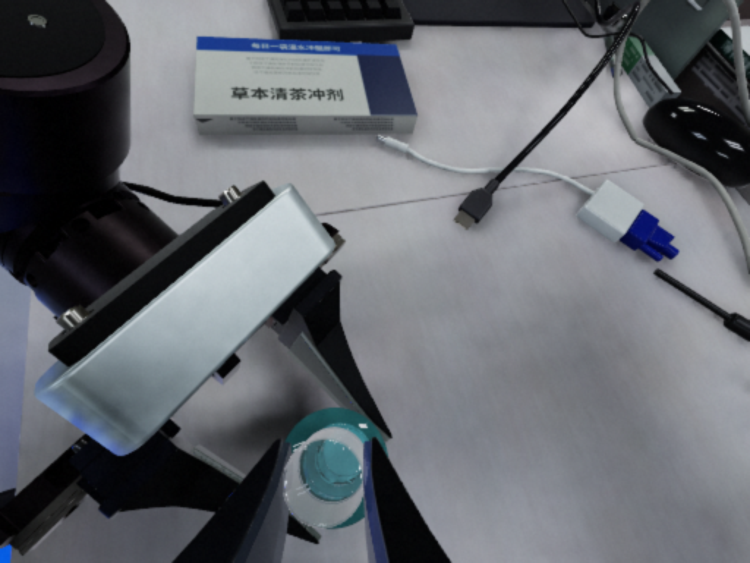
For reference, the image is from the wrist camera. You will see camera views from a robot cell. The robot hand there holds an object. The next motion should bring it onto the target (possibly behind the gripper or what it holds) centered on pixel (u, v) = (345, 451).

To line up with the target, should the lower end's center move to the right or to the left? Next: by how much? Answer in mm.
4.4 mm right

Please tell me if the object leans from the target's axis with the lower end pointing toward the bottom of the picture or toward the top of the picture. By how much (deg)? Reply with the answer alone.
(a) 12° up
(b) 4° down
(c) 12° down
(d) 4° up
a

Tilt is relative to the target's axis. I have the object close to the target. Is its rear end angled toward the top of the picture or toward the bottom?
Bottom

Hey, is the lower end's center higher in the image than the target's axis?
No

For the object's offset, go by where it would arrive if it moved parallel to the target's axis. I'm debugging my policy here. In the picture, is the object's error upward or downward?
Downward

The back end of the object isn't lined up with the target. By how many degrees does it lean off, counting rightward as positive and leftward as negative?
-8°

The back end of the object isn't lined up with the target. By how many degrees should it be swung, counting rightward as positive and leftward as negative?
+8°

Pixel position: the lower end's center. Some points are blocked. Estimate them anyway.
[333, 464]

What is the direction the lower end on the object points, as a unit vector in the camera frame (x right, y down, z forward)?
[-0.01, 0.27, 0.96]

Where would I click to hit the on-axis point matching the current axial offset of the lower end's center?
[348, 448]

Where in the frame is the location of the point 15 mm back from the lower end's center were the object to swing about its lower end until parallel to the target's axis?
[336, 460]

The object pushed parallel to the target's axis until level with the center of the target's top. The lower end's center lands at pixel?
[331, 467]
